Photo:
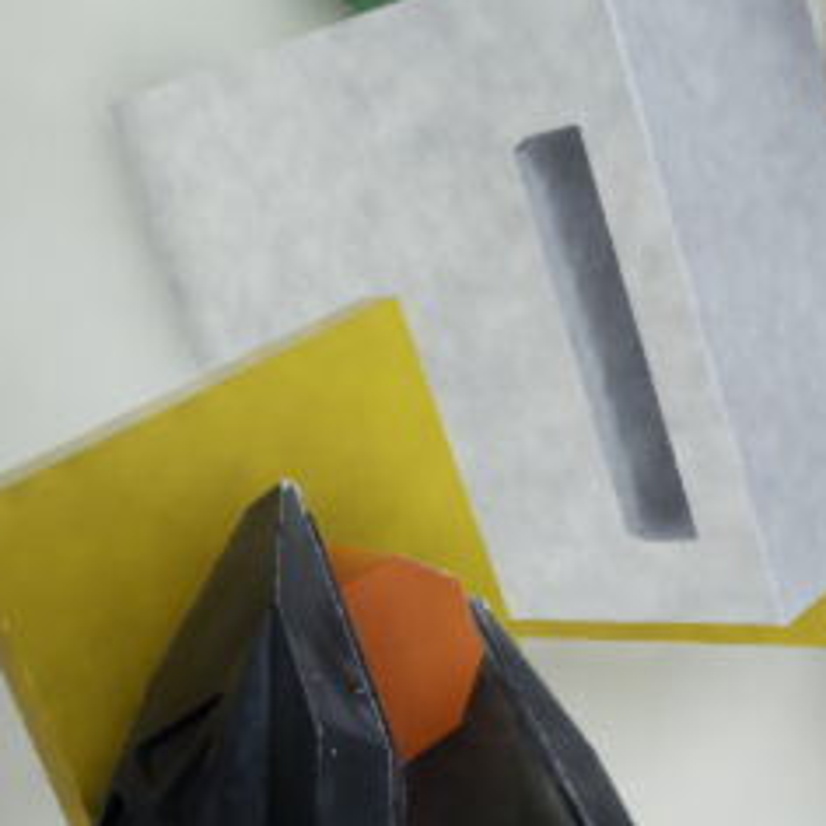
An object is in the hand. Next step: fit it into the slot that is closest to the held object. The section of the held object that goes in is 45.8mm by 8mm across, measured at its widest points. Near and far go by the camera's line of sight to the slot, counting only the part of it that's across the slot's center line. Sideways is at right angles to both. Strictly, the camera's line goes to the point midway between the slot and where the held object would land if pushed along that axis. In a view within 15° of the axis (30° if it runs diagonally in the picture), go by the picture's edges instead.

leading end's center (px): (452, 515)
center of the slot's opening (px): (605, 341)
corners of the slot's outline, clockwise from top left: (510, 140), (578, 123), (699, 540), (630, 542)
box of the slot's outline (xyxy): [510, 123, 699, 542]
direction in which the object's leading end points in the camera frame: [0.76, -0.41, 0.50]
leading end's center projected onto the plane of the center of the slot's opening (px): (643, 400)
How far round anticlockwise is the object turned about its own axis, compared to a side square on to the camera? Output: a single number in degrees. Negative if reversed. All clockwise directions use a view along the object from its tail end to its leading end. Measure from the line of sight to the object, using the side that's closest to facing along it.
-21.0
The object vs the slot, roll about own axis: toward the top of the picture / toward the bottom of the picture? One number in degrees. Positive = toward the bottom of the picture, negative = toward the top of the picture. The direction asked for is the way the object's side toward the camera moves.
1.5
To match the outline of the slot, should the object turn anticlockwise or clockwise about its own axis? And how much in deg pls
1.5° anticlockwise
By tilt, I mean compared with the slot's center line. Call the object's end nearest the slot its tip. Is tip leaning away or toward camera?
toward
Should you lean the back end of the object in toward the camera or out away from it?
toward
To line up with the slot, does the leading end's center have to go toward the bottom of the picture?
no
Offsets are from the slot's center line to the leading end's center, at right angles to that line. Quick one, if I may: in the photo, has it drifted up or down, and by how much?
Down, 7.7 mm
